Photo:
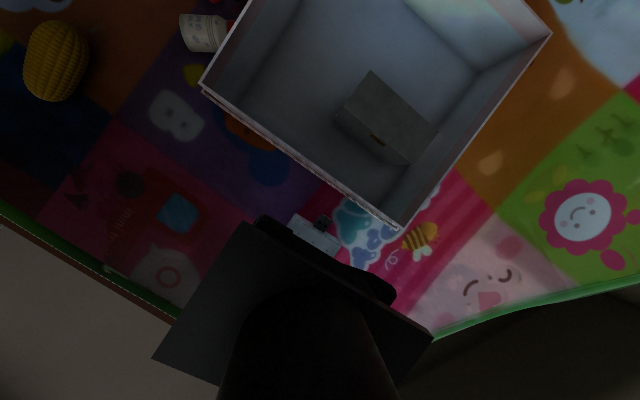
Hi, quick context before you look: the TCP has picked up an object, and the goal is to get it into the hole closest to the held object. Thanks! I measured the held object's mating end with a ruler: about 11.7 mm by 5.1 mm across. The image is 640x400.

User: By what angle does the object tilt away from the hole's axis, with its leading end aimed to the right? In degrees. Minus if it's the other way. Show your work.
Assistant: Leading end at (326, 216)
20 mm back along its center line: (313, 235)
If it were straight, that would be at (313, 235)
The difference has a component of 0.6 px to the right
At about 1.14 px/mm, that's 0.6 / 1.14 = 0.5 mm
Its rear end leans asin(0.5 / 20) = 1° that way, so its leading end points to the left
=> -1
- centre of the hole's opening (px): (377, 140)
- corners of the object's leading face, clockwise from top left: (320, 212), (331, 219), (332, 221), (321, 214)
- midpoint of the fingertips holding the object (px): (300, 252)
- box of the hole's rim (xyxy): [369, 134, 386, 146]
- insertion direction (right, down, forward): [0.59, -0.81, -0.07]
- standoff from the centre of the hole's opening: 79.1 mm
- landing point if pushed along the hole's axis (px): (381, 142)
